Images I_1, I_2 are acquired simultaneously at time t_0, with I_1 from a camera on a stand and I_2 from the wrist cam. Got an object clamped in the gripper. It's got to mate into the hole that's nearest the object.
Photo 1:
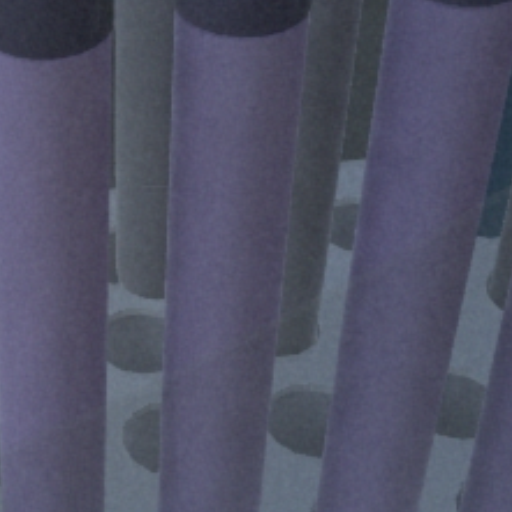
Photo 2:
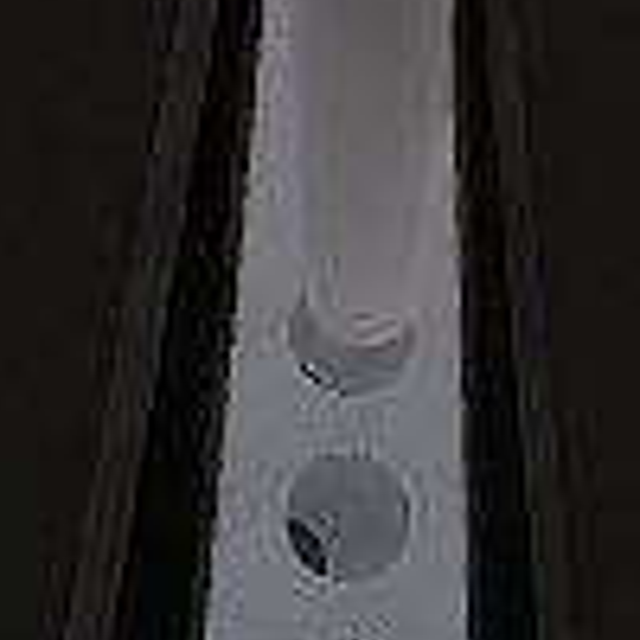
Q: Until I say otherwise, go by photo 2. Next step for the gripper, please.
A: Swing the object's top 8.9° right, pivoting on its lower end. Shift the object 2 mm down in the image. Then push it straight in.
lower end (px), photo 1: (159, 281)
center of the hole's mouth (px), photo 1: (142, 339)
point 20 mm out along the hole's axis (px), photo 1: (147, 185)
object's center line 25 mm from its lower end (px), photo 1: (162, 51)
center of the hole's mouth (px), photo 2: (351, 332)
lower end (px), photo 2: (364, 293)
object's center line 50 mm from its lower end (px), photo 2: (366, 125)
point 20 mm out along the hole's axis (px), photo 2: (395, 284)
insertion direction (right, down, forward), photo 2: [-0.18, 0.35, 0.92]
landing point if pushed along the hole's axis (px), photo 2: (348, 311)
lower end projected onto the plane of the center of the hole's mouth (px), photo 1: (156, 336)
